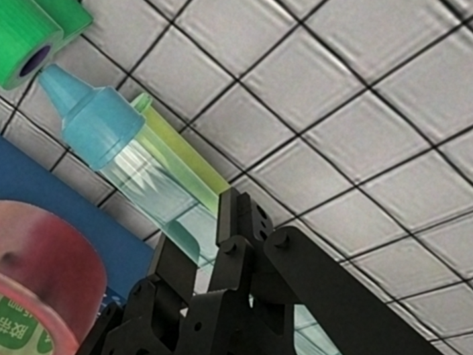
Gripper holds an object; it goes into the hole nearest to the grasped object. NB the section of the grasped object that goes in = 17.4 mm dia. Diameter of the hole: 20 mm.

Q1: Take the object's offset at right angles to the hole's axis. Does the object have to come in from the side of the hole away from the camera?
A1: No
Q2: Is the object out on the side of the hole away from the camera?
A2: No
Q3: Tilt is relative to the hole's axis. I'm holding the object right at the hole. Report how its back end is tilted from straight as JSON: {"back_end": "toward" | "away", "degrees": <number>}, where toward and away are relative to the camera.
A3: {"back_end": "toward", "degrees": 3}
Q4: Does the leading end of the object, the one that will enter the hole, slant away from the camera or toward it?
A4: away
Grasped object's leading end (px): (45,71)
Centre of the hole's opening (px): (35,61)
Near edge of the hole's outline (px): (31,57)
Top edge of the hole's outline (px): (50,46)
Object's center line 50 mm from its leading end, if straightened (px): (123,146)
